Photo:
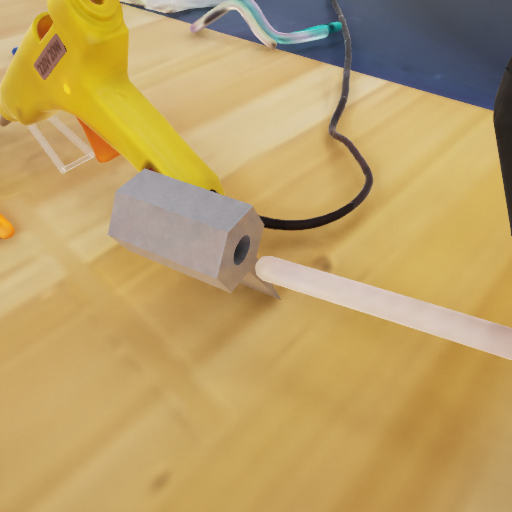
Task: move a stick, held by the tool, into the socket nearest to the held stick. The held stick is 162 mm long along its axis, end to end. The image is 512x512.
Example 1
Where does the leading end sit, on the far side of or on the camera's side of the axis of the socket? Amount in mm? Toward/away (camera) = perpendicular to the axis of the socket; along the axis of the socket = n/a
far side, 6.2 mm
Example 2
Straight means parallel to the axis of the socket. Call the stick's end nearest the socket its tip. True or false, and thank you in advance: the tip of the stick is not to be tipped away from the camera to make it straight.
True
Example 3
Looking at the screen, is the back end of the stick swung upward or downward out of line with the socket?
upward
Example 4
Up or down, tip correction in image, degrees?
Up 3°
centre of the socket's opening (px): (241, 250)
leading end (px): (257, 265)
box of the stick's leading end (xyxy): [252, 255, 262, 275]
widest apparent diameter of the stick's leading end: 21 px
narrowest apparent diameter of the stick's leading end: 9 px
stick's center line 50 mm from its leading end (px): (420, 316)
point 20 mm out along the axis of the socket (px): (302, 273)
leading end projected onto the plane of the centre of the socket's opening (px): (246, 260)
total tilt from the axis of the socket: 4°
